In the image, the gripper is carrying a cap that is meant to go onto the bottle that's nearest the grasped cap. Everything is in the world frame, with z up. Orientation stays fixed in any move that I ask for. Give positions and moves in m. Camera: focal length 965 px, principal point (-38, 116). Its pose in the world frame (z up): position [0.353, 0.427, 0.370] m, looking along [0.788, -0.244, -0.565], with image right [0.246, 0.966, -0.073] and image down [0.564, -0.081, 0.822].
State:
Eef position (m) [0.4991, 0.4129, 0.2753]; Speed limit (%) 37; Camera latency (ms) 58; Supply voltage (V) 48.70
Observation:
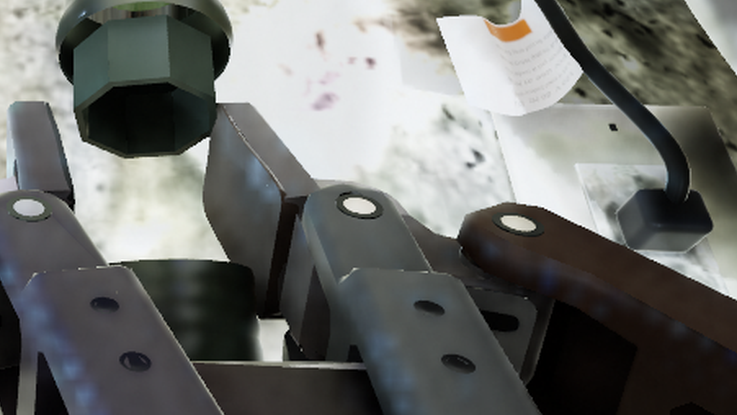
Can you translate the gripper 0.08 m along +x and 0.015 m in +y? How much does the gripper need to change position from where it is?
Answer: [0.0800, 0.0150, 0.0000]
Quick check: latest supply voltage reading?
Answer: 48.70 V
